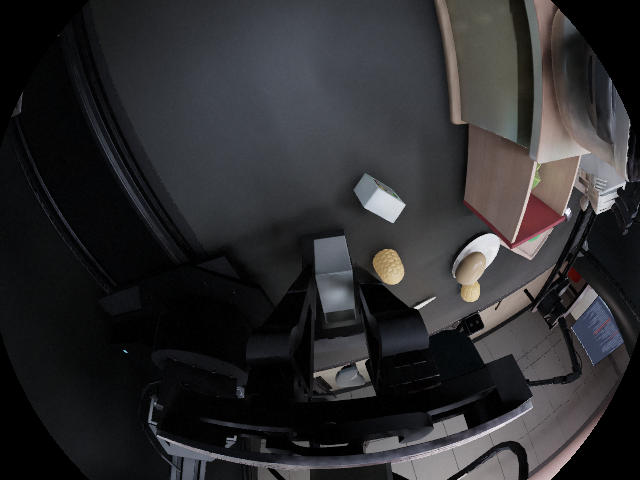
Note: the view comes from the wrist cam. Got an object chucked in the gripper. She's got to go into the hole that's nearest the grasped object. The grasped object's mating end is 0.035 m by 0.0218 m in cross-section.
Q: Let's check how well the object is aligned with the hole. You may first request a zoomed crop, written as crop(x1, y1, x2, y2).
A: crop(270, 200, 400, 330)
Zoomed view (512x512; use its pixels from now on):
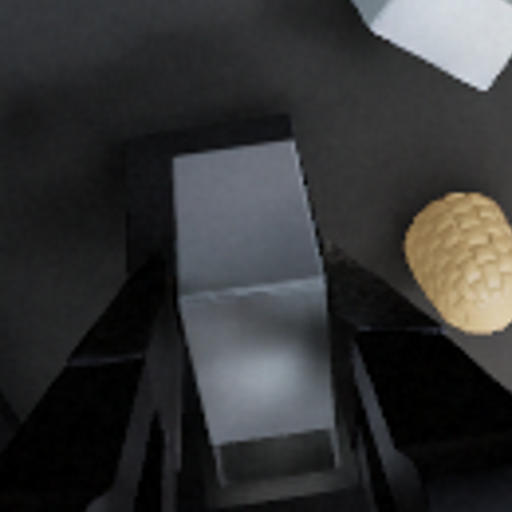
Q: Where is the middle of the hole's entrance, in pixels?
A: [269, 399]
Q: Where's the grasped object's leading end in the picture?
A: [263, 362]
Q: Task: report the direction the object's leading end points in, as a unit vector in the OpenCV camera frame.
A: [0.14, 0.79, 0.59]
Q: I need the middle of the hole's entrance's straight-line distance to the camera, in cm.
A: 17.6 cm
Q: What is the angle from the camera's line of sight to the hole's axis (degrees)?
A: 36
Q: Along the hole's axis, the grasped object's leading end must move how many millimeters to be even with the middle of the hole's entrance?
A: 14 mm
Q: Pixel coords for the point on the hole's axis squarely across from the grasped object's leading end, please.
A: [263, 355]
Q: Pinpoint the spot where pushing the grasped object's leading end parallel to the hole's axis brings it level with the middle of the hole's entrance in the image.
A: [269, 405]
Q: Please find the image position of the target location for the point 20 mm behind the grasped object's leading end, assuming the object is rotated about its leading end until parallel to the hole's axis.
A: [253, 287]
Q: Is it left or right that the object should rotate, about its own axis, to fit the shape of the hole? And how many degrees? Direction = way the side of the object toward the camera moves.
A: 1° right
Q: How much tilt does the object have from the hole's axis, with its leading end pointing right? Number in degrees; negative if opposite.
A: 0
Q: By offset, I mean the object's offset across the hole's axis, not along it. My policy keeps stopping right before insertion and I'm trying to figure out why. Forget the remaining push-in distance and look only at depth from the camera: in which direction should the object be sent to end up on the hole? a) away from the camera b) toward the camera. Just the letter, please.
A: a
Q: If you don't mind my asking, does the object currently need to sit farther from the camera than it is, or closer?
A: farther
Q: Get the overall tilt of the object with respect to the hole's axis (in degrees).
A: 2
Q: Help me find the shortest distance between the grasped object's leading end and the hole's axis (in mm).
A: 2
